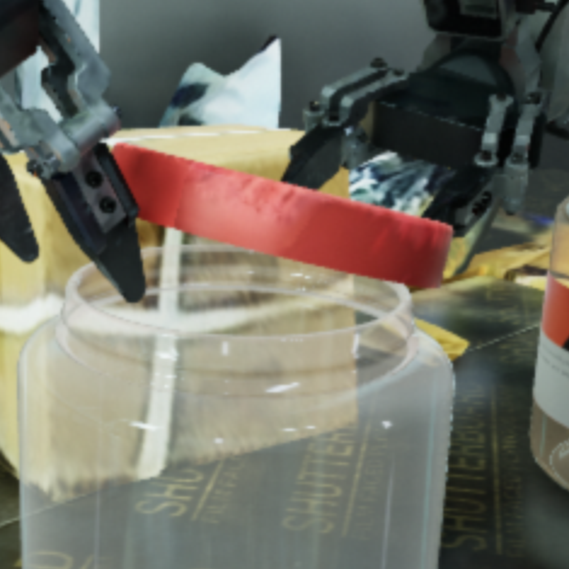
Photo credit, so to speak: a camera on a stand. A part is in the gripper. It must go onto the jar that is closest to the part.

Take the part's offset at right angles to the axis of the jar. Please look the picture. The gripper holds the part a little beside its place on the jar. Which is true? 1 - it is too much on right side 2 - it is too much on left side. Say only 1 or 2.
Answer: 1
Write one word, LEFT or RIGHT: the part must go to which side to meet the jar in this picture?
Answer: LEFT
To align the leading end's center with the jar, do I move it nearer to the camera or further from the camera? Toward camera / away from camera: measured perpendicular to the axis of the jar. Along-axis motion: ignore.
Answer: further
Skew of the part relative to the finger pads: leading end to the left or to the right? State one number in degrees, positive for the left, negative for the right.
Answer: -2
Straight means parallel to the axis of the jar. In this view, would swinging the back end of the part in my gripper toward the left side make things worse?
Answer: No
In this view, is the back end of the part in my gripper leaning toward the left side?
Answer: No
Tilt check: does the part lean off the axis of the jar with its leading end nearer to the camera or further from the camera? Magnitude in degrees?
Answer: 11° nearer
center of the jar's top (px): [239, 284]
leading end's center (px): [269, 244]
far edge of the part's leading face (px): [262, 234]
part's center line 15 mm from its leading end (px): [279, 204]
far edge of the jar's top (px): [243, 243]
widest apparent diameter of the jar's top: 345 px
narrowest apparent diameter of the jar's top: 95 px
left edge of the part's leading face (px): [99, 201]
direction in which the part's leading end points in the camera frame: [-0.24, 0.96, 0.12]
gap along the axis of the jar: 25.5 mm
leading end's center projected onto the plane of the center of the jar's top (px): [267, 310]
